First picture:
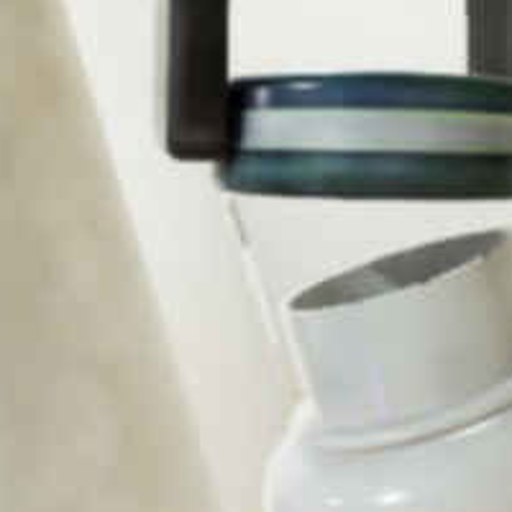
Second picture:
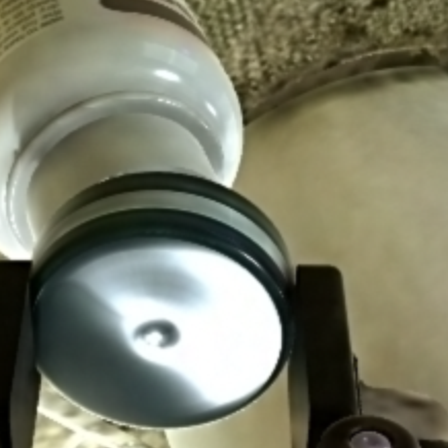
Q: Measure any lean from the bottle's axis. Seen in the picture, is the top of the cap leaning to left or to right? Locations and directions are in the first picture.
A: right

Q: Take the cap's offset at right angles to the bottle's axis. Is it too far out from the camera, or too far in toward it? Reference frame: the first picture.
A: Too far in toward the camera, 1.8 mm.

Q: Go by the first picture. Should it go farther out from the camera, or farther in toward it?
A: Farther out from the camera, 1.8 mm.

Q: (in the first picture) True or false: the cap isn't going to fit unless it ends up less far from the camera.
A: False
